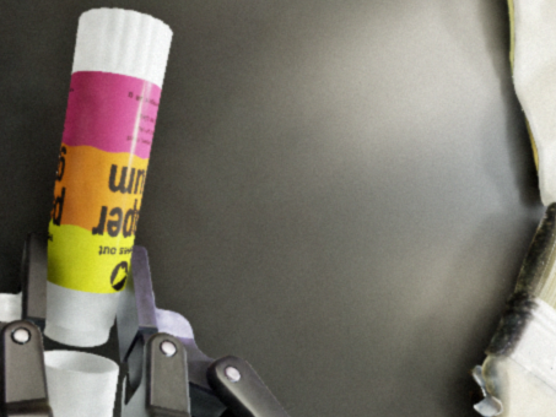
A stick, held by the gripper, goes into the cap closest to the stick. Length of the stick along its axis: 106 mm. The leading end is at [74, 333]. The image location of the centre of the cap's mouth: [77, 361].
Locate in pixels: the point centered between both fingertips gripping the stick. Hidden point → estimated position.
[84, 256]
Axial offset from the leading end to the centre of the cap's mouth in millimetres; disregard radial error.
9.9 mm
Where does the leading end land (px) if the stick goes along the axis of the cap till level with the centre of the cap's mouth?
[71, 360]
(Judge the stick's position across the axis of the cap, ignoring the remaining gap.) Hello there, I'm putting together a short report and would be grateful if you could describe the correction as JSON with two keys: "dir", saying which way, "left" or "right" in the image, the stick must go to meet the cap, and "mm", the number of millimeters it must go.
{"dir": "right", "mm": 2.5}
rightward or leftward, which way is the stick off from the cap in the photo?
leftward
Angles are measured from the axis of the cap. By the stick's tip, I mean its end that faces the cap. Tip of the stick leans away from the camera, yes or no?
Yes
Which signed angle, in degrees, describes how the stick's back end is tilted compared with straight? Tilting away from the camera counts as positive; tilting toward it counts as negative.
-11°
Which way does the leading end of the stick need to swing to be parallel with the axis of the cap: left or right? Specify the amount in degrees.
right, 1 degree
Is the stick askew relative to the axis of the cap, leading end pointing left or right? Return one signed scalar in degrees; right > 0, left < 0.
-1
